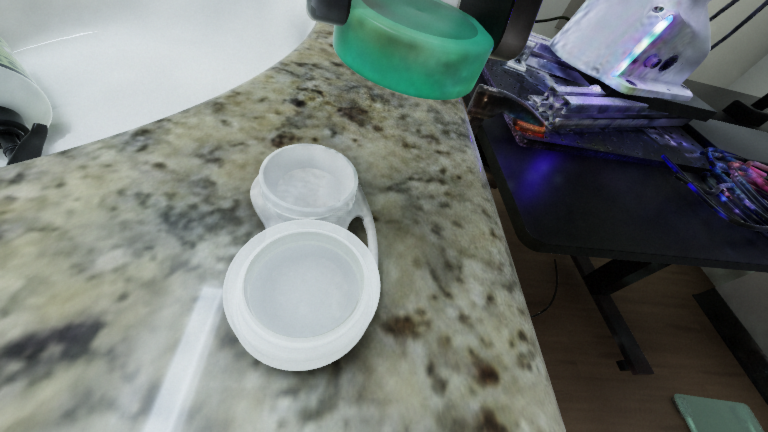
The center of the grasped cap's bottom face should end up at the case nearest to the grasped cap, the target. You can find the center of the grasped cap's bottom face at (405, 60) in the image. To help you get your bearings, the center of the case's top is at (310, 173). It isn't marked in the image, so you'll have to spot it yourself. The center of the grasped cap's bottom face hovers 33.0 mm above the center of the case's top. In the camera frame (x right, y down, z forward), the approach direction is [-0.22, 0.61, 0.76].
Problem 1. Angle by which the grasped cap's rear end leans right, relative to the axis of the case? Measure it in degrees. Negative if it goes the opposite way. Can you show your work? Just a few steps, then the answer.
Leading end at (405, 60)
10 mm back along its center line: (421, 5)
If it were straight, that would be at (420, 5)
The difference has a component of 1.2 px right
At about 5.34 px/mm, that's 1.2 / 5.34 = 0.2 mm
Its rear end leans asin(0.2 / 10) = 1° that way, so its leading end points left
Answer: 1
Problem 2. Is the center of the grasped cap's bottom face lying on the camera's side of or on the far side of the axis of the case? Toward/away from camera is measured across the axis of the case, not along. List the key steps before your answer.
Leading end at (405, 60), case at (310, 173)
Gap along the axis ≈ 33.0 mm
Pushed straight on, it lands at (375, 173)
Its miss has a component of 11.8 px away from the camera
Scale that way ≈ 2.39 px/mm
Offset = 11.8 / 2.39 = 4.9 mm
Answer: far side
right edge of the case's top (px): (358, 182)
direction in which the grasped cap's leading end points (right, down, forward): [-0.24, 0.62, 0.75]
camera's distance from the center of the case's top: 8.3 cm
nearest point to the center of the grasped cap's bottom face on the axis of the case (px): (315, 49)
